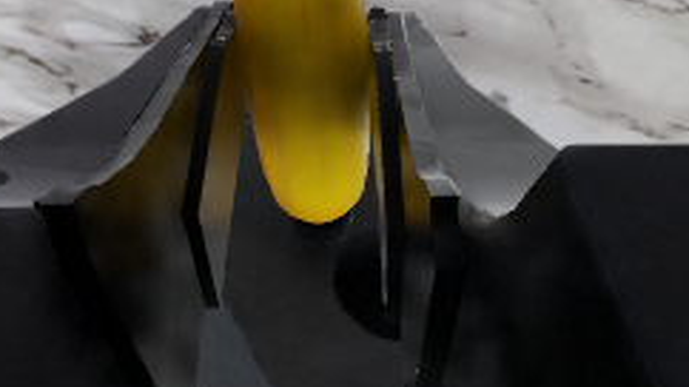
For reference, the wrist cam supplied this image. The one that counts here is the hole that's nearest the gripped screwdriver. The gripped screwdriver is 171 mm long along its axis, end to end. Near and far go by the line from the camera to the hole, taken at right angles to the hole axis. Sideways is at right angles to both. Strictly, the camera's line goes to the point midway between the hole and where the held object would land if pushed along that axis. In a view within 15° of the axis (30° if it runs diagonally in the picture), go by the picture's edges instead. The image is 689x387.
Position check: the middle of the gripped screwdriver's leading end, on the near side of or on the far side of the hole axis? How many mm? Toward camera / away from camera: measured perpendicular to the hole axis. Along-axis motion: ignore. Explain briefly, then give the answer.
Leading end at (322, 225), hole at (391, 281)
Gap along the axis ≈ 3.2 mm
Pushed straight in, it lands at (319, 233)
Its miss has a component of 7.0 px to the far side
Scale that way ≈ 4.4 px/mm
Offset = 7.0 / 4.4 = 1.6 mm
Final answer: far side, 1.6 mm
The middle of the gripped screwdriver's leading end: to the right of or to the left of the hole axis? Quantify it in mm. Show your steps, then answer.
Leading end at (322, 225), hole at (391, 281)
Gap along the axis ≈ 3.2 mm
Pushed straight in, it lands at (319, 233)
Its miss has a component of 85.7 px left
Scale that way ≈ 5.08 px/mm
Offset = 85.7 / 5.08 = 16.9 mm
Final answer: left, 16.9 mm
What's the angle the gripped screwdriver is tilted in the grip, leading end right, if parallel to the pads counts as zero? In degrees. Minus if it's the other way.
1
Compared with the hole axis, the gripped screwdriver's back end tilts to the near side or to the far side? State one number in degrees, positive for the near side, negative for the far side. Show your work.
Leading end at (322, 225)
50 mm back along its center line: (306, 66)
If it were straight, that would be at (394, 62)
The difference has a component of 35.0 px to the near side
At about 4.57 px/mm, that's 35.0 / 4.57 = 7.7 mm
Its back end leans asin(7.7 / 50) = 9° that way, so its leading end points to the far side
Final answer: 9
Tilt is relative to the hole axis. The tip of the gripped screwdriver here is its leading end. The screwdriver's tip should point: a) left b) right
a
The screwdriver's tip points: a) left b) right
b
